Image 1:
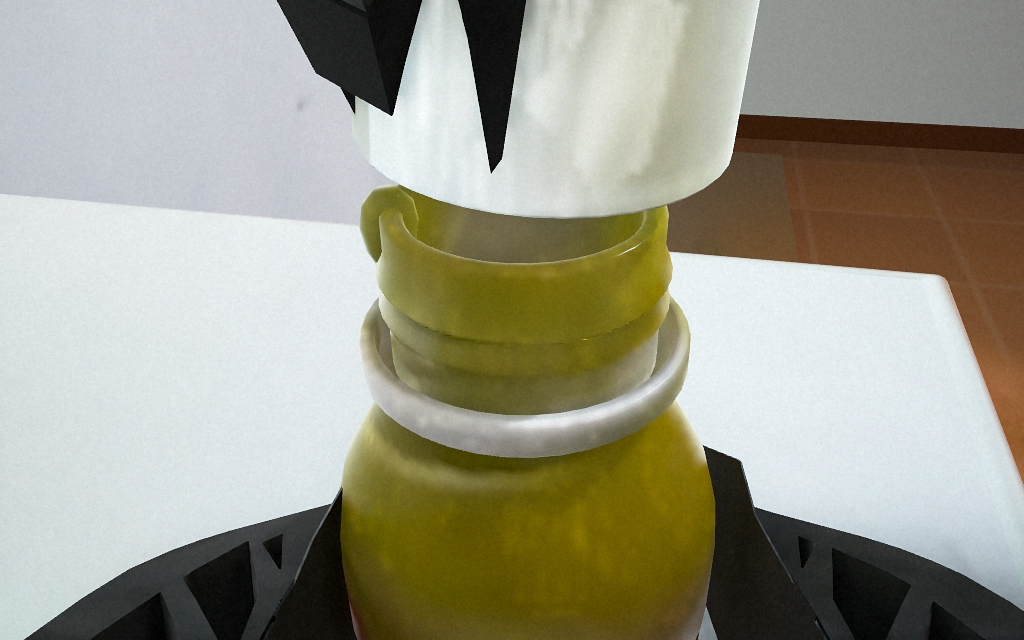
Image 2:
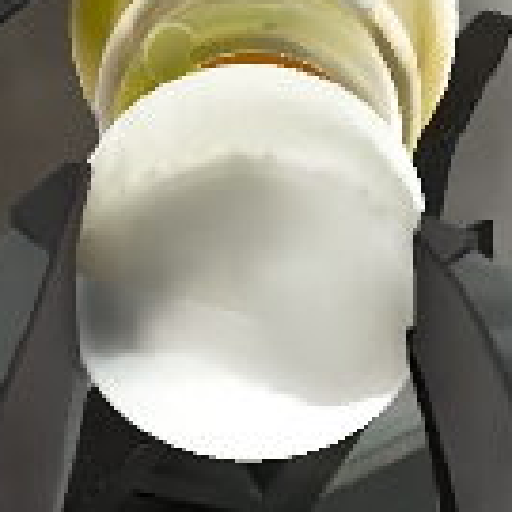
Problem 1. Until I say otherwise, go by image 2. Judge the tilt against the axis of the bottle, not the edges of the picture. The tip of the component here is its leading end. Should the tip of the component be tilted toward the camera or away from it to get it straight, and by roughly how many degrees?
Away from the camera, 3.4°

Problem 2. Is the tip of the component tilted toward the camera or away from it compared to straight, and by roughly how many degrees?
Toward the camera, 3.4°

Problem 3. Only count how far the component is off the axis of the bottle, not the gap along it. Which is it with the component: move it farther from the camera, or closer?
Move it closer to the camera, 3.0 mm.
